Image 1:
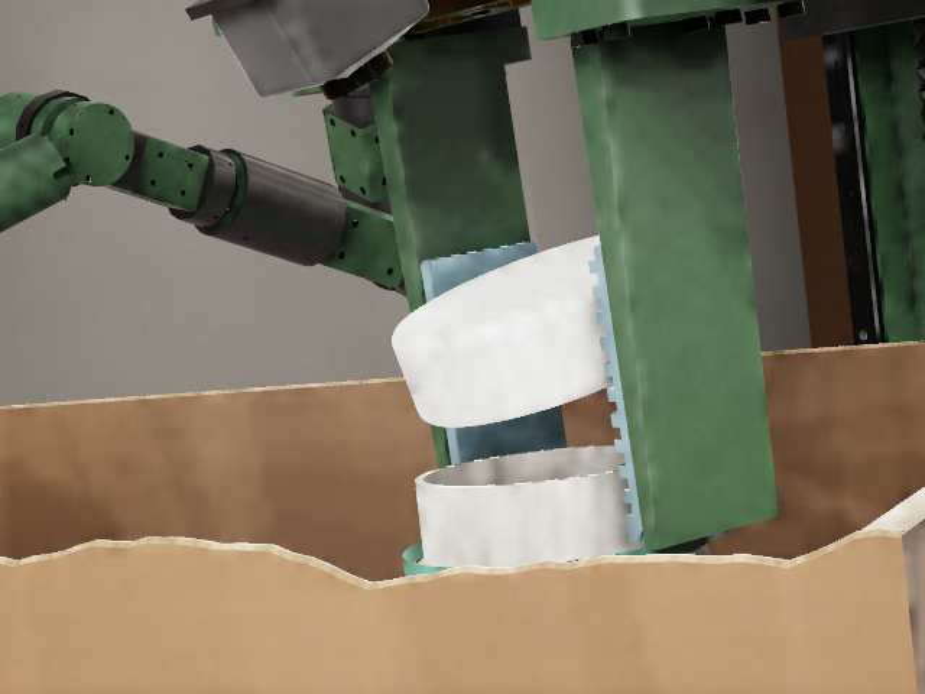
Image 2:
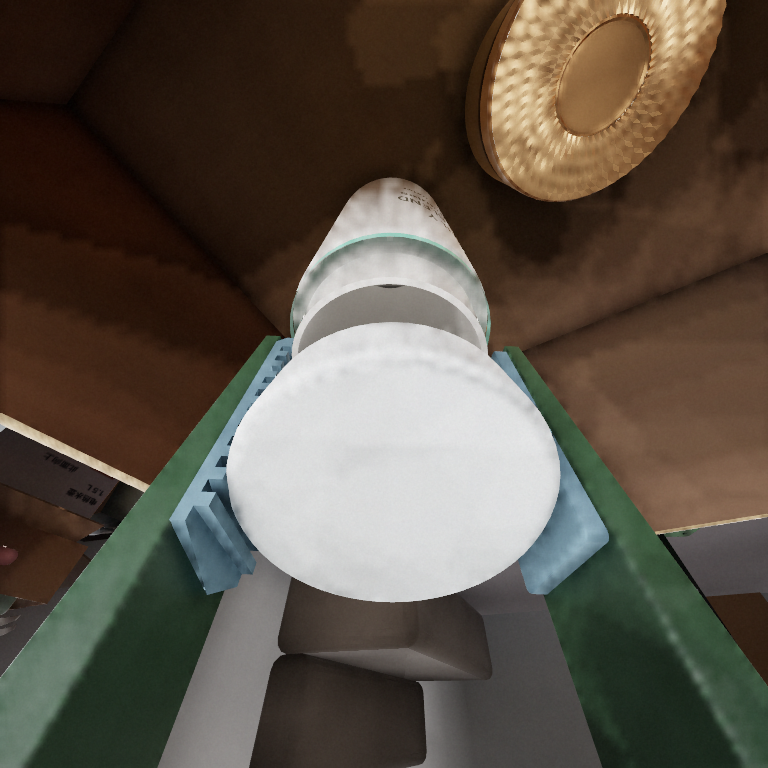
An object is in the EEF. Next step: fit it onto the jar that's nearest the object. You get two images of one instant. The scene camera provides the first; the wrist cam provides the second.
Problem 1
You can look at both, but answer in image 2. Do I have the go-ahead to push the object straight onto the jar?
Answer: Not yet. Swing the object's tail end 15.8 degrees to the far side, pivoting on its leading end. Move the object 7 mm to the near side. Then guide it straight on.

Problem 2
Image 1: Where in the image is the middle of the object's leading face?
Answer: (564, 368)

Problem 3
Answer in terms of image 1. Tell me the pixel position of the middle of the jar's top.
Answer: (544, 465)

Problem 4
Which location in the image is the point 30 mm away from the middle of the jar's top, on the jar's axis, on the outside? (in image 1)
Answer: (523, 284)

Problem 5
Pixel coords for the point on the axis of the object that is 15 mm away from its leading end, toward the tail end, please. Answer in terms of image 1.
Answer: (533, 284)

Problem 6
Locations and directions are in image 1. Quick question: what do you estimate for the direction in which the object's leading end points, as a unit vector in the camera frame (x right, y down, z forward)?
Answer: [0.34, 0.92, 0.20]

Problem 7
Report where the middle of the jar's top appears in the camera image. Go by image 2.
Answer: (389, 372)

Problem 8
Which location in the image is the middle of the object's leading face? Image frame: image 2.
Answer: (390, 445)

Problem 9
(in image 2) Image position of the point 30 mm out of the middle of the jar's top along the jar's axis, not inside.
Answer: (387, 500)

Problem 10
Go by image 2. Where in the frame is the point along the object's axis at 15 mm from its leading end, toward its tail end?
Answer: (392, 506)

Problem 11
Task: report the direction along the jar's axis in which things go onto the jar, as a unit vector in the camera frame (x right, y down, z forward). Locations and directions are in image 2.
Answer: [0.02, -0.66, 0.75]

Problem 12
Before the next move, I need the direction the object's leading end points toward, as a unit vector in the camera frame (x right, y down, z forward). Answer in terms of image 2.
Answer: [0.01, -0.43, 0.90]

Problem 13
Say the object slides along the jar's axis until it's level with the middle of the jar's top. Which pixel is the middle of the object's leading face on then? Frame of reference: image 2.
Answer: (390, 393)

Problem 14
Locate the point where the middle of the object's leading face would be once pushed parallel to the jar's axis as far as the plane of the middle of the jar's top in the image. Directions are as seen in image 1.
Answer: (574, 458)

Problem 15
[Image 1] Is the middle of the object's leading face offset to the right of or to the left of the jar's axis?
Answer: Right

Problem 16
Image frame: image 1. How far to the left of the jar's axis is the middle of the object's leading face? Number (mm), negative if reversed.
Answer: -5
